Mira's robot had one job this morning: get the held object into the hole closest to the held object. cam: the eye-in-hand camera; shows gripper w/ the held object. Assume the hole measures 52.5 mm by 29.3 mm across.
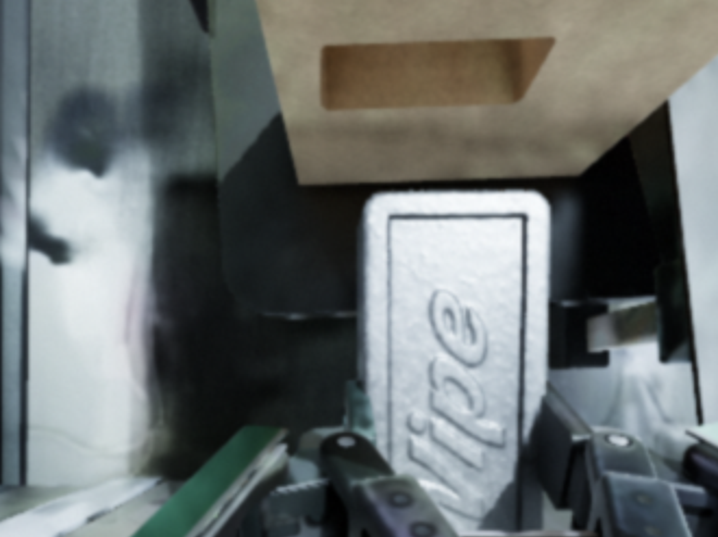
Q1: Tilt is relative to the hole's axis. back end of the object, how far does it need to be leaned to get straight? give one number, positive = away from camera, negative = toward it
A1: -2°
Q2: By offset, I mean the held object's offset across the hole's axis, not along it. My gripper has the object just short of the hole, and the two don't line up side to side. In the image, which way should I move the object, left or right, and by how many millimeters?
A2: Left, 3.9 mm
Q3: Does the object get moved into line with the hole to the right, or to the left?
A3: left
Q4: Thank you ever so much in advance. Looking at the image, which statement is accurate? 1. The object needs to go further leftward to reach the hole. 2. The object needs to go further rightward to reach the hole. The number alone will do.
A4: 1
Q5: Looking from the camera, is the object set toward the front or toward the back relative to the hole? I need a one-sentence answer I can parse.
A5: It is set toward the back.
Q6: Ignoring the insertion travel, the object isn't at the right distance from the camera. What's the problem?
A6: It's too far from the camera.
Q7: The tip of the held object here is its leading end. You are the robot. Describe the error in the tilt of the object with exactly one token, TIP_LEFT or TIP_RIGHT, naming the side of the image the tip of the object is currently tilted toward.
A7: TIP_RIGHT
